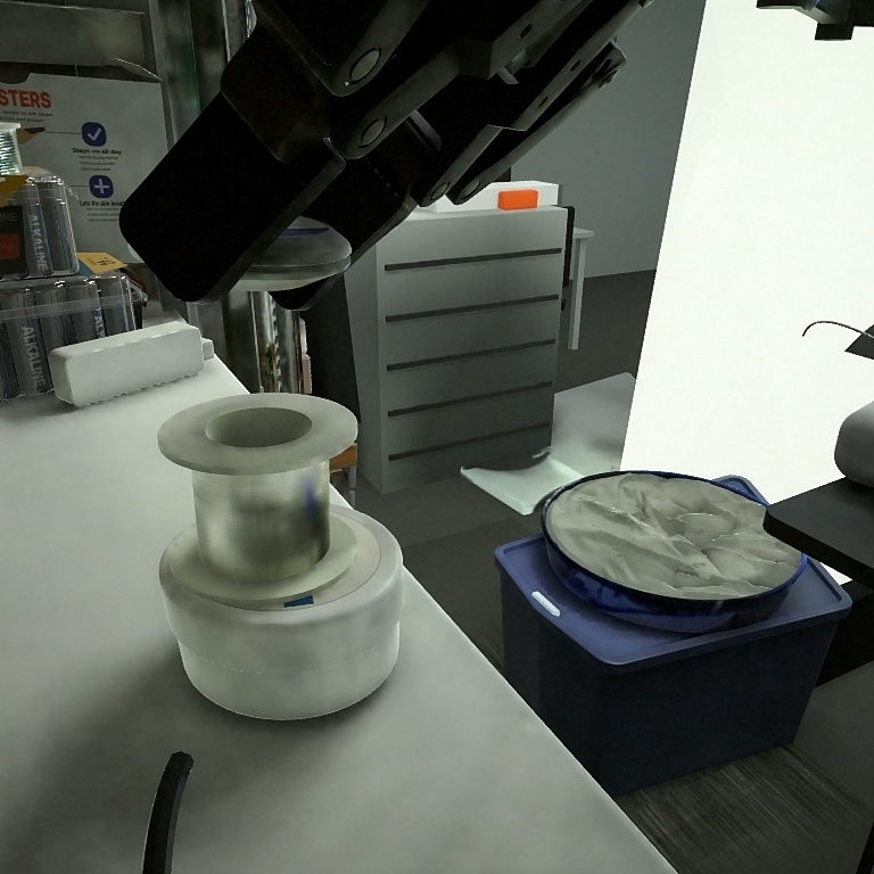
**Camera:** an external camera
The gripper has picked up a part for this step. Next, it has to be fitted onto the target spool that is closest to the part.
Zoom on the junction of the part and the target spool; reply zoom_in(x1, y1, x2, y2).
zoom_in(50, 240, 390, 580)
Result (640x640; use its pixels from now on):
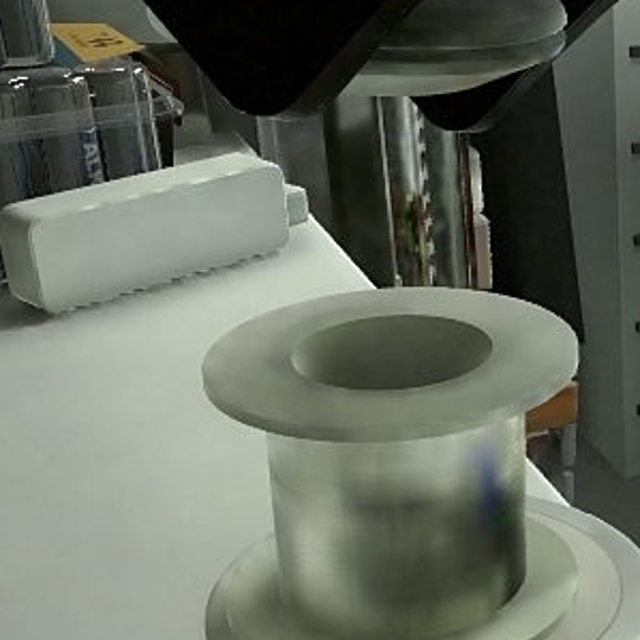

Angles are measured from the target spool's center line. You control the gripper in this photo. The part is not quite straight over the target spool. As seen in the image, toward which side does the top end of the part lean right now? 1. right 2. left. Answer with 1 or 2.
1

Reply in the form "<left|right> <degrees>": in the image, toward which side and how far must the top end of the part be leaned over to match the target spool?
left 5

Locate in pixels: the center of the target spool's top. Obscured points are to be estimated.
x=392, y=349

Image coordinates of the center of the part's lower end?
x=364, y=67

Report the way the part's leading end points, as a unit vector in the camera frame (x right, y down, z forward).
[-0.10, 0.92, 0.39]

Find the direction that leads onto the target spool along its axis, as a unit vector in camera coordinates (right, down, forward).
[-0.01, 0.91, 0.40]

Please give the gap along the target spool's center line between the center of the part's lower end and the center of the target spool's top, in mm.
34 mm

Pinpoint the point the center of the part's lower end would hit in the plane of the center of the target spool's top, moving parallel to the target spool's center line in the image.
x=390, y=349

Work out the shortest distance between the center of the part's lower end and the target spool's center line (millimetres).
0 mm
